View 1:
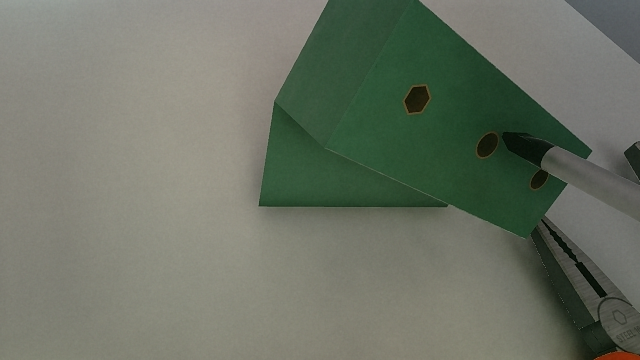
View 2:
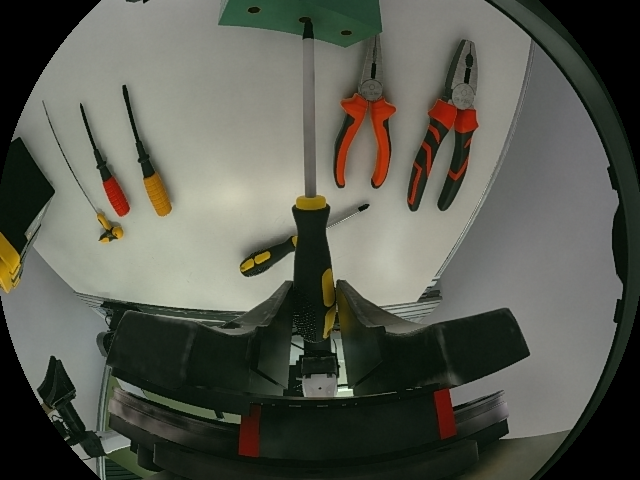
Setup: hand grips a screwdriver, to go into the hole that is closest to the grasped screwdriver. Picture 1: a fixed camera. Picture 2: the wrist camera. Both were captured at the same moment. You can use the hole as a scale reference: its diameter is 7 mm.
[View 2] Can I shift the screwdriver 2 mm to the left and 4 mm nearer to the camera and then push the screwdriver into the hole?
Not yet. That move goes the wrong way. Move the screwdriver 2 mm to the left and 4 mm further from the camera. Then push it straight in.
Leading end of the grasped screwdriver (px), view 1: [504, 134]
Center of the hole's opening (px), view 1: [487, 145]
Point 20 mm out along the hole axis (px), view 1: [550, 179]
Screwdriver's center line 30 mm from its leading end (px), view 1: [614, 191]
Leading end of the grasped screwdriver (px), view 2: [308, 20]
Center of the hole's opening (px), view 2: [304, 19]
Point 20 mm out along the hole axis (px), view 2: [305, 47]
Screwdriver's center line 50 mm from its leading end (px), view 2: [308, 99]
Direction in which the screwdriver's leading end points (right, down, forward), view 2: [-0.01, -0.92, -0.39]
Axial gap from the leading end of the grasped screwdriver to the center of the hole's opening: 3 mm
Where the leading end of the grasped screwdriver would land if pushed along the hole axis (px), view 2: [308, 16]
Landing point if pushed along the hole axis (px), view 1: [495, 130]
